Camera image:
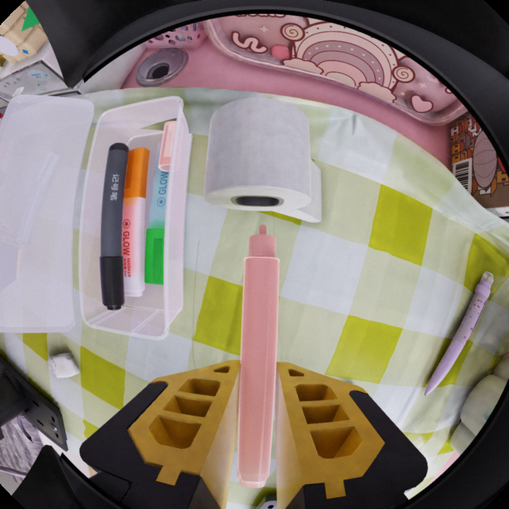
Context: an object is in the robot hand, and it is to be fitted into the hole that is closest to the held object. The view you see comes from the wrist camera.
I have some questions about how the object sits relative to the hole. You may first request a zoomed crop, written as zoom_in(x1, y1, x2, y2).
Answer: zoom_in(120, 140, 340, 360)
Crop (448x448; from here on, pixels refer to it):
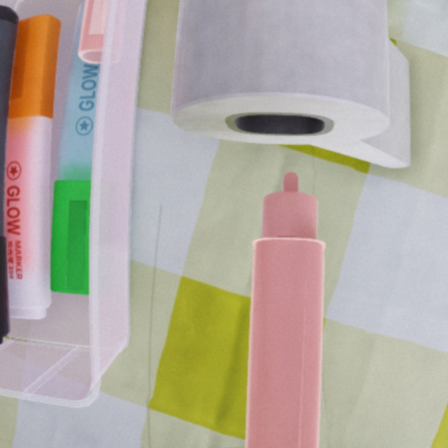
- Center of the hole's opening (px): [279, 125]
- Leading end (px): [291, 172]
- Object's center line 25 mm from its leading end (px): [287, 291]
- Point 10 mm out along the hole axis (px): [278, 170]
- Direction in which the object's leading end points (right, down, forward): [0.04, -0.97, 0.25]
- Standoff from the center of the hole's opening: 10.8 mm
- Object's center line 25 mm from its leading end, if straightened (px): [287, 291]
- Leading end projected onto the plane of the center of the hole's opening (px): [292, 121]
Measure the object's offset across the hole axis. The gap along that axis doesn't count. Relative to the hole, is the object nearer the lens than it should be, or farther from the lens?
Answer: Nearer
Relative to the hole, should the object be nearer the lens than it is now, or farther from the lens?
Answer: Farther
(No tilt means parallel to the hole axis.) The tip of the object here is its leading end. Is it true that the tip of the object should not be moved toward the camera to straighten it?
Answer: No
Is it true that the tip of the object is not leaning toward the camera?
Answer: Yes
